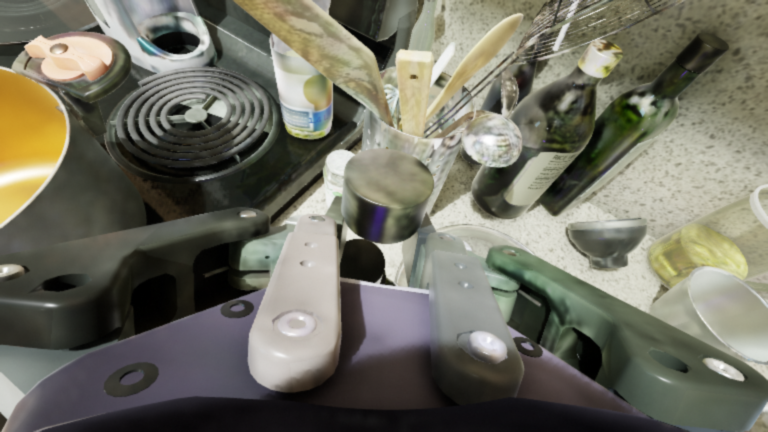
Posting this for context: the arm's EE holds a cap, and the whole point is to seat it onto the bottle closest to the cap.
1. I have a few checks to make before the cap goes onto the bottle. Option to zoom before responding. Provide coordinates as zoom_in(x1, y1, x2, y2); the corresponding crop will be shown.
zoom_in(270, 170, 480, 380)
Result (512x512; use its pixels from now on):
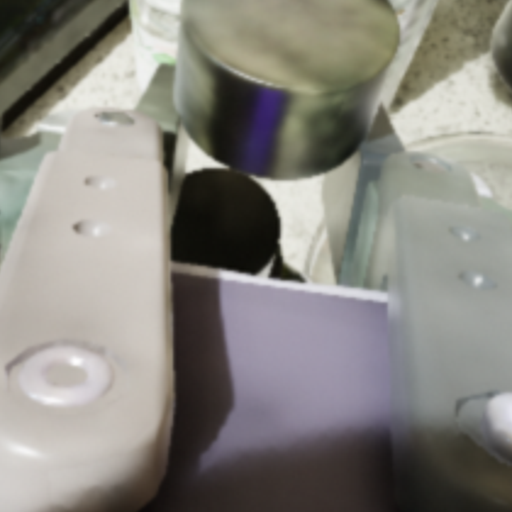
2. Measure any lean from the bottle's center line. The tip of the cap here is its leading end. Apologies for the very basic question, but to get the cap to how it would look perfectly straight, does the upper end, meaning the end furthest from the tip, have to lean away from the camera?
No
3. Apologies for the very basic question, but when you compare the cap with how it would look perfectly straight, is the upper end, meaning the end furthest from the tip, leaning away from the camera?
Yes
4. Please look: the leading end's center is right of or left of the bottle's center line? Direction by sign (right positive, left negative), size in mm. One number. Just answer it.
5.4
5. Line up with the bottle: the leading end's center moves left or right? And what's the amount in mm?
left, 5.4 mm
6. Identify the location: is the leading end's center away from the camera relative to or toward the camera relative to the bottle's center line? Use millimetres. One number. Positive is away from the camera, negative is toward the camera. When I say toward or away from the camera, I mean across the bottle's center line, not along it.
4.4
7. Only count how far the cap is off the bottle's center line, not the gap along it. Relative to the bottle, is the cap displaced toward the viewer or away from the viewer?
Away from the viewer
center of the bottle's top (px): (216, 223)
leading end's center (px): (272, 107)
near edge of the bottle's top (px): (204, 286)
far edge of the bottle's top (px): (228, 166)
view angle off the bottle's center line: 24°
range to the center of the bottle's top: 15.0 cm
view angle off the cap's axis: 45°
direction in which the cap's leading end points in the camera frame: [-0.15, 0.68, 0.72]
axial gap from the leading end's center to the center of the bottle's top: 36.7 mm
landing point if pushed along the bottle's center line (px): (249, 208)
